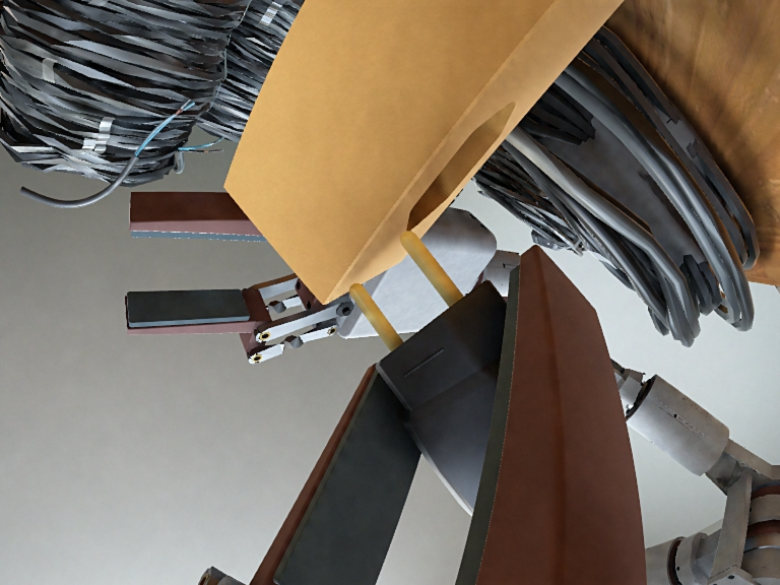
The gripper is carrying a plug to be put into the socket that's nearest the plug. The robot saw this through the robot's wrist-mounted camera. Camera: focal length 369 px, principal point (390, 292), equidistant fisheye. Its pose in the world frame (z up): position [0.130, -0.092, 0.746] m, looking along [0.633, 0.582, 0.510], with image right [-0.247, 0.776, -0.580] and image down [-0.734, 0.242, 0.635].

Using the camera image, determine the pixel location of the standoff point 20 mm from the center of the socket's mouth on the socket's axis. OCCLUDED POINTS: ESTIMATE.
(521, 231)

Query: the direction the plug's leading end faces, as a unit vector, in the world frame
[0.83, -0.55, -0.08]

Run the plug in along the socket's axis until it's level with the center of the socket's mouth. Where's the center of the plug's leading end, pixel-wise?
(369, 253)

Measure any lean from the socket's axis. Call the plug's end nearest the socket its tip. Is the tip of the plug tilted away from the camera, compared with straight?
Yes

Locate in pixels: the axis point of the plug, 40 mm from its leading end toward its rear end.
(484, 405)

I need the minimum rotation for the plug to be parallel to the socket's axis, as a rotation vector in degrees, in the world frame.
[-3, -4, -5]

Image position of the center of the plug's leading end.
(376, 260)

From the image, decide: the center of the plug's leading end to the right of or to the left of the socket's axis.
Left

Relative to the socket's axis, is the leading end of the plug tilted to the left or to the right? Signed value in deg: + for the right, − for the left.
6

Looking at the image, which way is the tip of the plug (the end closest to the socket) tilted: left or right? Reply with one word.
right

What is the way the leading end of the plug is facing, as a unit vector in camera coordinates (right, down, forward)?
[-0.59, -0.79, 0.16]

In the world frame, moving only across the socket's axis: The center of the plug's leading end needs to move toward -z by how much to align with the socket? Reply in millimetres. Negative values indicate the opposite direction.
25.2

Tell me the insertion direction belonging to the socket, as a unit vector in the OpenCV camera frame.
[-0.68, -0.72, 0.13]

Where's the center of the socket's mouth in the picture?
(458, 169)

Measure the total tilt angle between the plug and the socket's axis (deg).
7°
